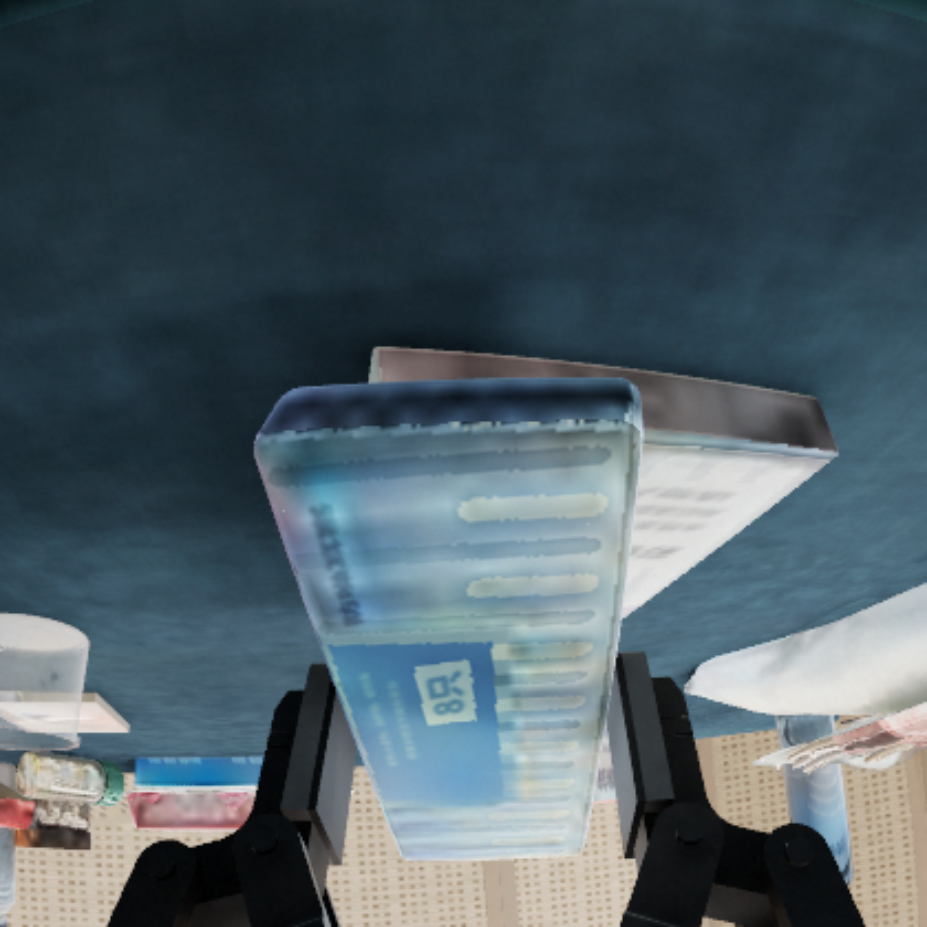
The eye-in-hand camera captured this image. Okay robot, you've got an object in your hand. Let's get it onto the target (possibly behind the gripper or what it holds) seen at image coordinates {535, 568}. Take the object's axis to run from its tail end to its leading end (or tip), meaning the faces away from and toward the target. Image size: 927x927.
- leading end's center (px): (482, 673)
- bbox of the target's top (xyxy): [336, 411, 843, 643]
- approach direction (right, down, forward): [-0.07, -0.94, 0.32]
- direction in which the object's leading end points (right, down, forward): [0.00, -0.74, 0.67]
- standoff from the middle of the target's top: 31.7 mm
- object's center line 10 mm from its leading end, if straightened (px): (486, 719)
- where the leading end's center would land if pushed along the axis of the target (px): (471, 538)
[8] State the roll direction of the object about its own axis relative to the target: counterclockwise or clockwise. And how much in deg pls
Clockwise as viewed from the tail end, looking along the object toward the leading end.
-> 15° counterclockwise
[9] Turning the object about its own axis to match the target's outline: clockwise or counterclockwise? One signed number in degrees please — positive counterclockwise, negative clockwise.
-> -15
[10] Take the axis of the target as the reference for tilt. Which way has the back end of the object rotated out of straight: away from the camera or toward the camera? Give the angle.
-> Toward the camera, 24°
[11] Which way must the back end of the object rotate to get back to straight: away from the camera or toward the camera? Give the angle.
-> Away from the camera, 24°
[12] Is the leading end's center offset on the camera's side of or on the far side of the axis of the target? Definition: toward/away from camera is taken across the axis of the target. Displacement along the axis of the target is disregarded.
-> camera's side
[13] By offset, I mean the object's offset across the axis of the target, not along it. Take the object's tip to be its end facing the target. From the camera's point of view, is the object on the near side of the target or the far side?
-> The near side.
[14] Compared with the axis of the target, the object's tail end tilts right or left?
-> left
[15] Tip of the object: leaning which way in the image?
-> Right
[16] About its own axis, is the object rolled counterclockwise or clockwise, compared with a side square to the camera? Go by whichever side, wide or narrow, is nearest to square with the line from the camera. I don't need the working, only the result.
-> counterclockwise
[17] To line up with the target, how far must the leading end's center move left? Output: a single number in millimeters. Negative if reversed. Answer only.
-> -14.7
